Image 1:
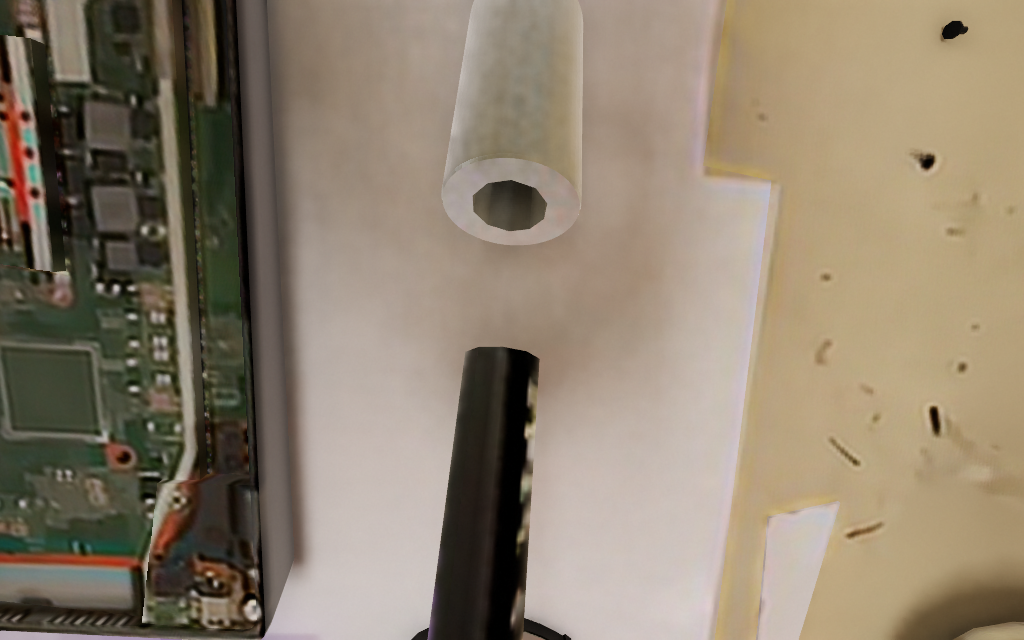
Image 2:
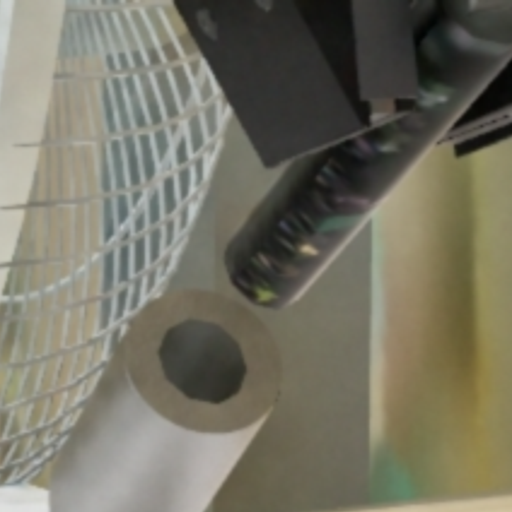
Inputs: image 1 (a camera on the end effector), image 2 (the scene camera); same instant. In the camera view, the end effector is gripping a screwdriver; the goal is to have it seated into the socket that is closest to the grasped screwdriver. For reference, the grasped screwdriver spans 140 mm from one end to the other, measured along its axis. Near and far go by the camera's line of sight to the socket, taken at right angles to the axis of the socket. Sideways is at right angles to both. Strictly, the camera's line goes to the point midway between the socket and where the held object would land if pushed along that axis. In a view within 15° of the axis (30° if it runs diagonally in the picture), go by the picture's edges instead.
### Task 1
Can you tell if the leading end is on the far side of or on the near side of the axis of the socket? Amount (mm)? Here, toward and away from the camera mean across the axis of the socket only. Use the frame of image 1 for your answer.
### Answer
0 mm
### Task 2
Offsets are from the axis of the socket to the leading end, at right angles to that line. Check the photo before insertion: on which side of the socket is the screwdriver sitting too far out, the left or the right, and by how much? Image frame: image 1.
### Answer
The right, 1 mm
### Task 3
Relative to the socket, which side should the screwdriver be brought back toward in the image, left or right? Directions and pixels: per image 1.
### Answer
Left
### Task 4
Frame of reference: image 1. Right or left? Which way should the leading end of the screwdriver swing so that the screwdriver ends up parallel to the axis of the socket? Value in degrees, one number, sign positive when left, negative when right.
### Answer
1
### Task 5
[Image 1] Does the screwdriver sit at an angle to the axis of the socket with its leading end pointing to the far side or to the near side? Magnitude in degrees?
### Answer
near side, 7 degrees
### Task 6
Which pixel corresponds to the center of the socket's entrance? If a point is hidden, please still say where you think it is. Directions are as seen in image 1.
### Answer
[510, 207]
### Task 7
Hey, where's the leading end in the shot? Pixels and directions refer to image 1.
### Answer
[503, 356]
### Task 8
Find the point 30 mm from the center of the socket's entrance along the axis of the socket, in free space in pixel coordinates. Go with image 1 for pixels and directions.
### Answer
[493, 412]
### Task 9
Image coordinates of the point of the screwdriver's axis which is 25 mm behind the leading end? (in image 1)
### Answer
[482, 578]
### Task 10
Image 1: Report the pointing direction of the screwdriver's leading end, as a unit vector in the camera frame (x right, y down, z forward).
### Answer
[0.09, -0.96, 0.28]
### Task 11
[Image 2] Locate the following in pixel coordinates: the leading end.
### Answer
[263, 268]
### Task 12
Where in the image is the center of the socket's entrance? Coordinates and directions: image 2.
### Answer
[204, 360]
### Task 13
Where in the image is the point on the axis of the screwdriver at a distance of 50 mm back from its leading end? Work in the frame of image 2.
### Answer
[419, 82]
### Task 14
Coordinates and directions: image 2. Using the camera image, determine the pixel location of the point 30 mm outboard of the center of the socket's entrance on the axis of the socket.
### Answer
[276, 240]
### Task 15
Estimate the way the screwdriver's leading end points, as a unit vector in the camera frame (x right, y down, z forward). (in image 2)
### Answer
[-0.24, 0.32, 0.92]
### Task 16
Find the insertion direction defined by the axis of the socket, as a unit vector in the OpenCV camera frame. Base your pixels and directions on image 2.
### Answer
[-0.23, 0.43, 0.87]
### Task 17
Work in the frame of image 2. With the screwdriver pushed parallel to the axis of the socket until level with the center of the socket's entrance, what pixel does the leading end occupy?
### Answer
[208, 358]
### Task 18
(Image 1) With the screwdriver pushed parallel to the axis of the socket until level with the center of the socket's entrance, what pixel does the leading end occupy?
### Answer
[515, 207]
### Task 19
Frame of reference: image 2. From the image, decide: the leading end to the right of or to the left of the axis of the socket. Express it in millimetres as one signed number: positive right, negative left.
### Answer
0
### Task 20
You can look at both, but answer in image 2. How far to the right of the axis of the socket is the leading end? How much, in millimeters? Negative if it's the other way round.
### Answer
0
